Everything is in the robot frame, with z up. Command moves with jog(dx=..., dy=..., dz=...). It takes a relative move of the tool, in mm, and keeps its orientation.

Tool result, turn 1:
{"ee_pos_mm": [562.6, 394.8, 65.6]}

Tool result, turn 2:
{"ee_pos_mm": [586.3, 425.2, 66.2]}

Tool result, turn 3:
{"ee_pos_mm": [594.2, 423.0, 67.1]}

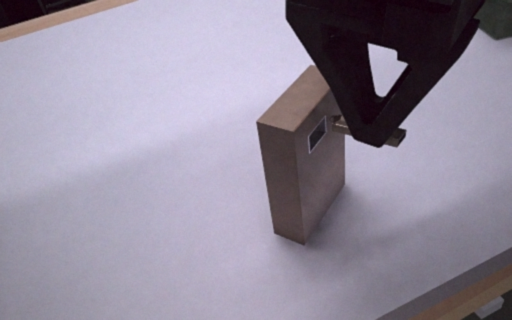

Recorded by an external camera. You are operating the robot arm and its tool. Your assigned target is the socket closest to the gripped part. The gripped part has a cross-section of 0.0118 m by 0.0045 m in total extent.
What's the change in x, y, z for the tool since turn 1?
[31.6, 28.2, 1.5]
